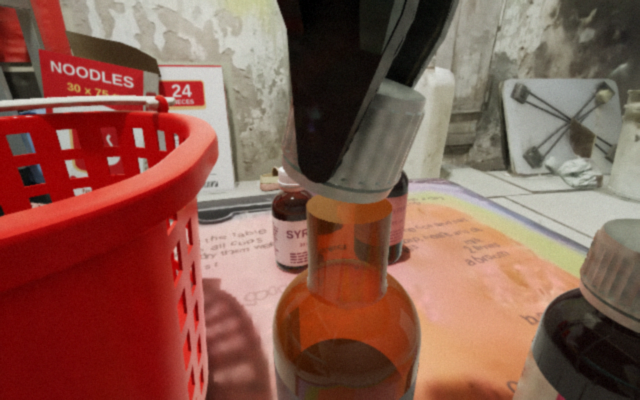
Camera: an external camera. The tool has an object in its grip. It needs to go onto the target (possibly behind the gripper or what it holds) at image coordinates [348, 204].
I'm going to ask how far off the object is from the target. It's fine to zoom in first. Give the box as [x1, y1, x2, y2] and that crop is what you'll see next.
[260, 80, 430, 250]
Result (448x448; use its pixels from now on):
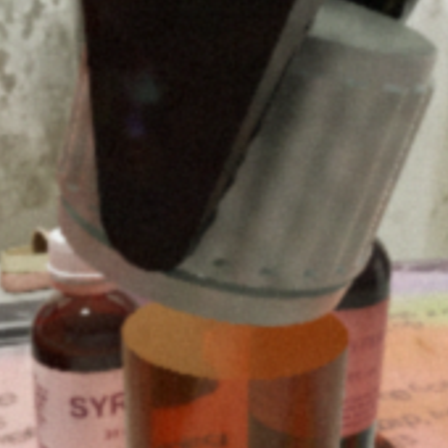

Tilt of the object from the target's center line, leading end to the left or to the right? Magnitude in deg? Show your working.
Leading end at (201, 247)
10 mm back along its center line: (228, 158)
If it were straight, that would be at (202, 151)
The difference has a component of 26.1 px to the right
At about 10.05 px/mm, that's 26.1 / 10.05 = 2.6 mm
Its back end leans asin(2.6 / 10) = 15° that way, so its leading end points to the left
=> Left, 15°

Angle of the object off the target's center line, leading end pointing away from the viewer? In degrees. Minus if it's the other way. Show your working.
If it were straight, the object would be seen about 72° from end-on
It's seen about 66° from end-on
Its back end leans 72 - 66 = 6° toward the viewer, so its leading end points away from the viewer
=> 6

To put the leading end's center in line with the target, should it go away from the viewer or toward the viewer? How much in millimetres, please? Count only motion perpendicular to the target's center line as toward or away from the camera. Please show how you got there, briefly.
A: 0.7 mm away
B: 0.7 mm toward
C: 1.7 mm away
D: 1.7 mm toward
Leading end at (201, 247), target at (234, 329)
Gap along the axis ≈ 8.6 mm
Pushed straight on, it lands at (200, 322)
Its miss has a component of 6.3 px away from the viewer
Scale that way ≈ 3.63 px/mm
Offset = 6.3 / 3.63 = 1.7 mm
=> D
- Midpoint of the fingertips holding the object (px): (216, 216)
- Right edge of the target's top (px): (349, 331)
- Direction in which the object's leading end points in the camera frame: [-0.24, 0.84, 0.49]
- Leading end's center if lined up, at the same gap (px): (236, 252)
